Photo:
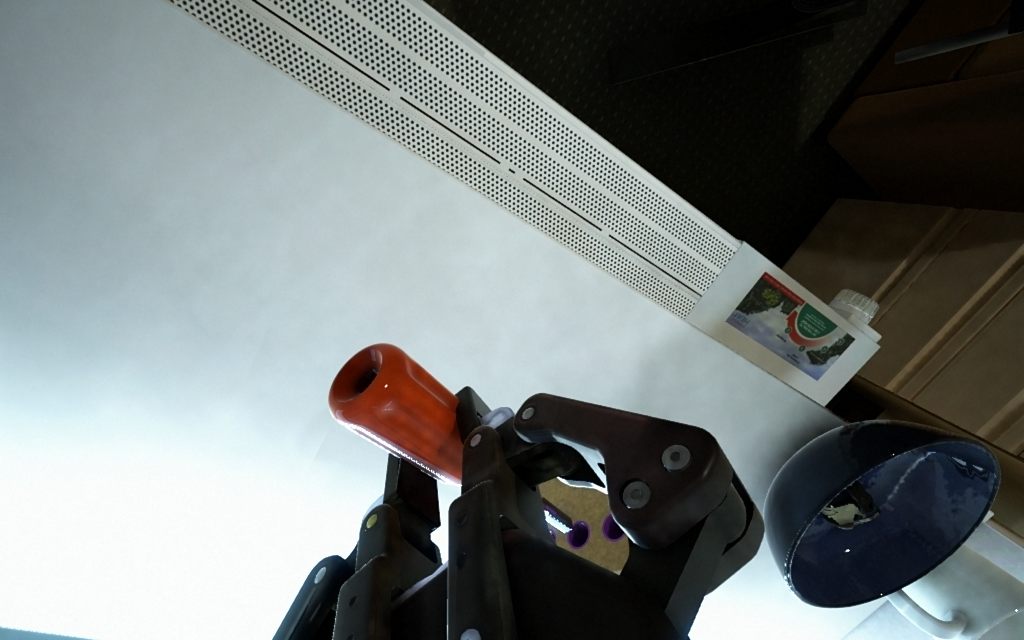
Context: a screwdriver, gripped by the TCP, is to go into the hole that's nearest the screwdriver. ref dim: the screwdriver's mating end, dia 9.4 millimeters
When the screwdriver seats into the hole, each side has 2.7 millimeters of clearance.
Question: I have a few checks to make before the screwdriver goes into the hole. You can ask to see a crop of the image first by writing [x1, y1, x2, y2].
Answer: [510, 500, 610, 600]
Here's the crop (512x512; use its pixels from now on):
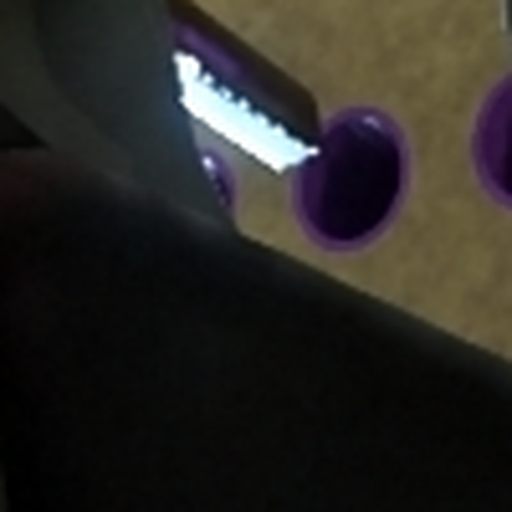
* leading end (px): x=319, y=147
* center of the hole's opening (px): x=350, y=177
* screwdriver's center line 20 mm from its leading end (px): x=256, y=102
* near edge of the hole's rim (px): x=389, y=210
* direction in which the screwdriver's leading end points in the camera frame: [0.47, 0.61, 0.63]
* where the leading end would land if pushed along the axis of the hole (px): x=347, y=171
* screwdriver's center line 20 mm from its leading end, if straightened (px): x=226, y=69

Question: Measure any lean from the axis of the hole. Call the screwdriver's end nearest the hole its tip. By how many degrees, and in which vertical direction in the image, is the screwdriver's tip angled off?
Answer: 2° up

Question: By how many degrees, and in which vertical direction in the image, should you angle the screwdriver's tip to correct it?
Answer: 2° down

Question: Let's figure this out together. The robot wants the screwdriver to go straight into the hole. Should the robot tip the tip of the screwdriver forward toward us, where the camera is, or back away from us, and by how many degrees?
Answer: Forward toward us, 17 degrees.

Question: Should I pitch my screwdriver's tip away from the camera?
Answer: No.

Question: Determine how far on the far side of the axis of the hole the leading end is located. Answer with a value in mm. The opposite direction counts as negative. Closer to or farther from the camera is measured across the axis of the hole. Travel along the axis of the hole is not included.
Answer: 0.9
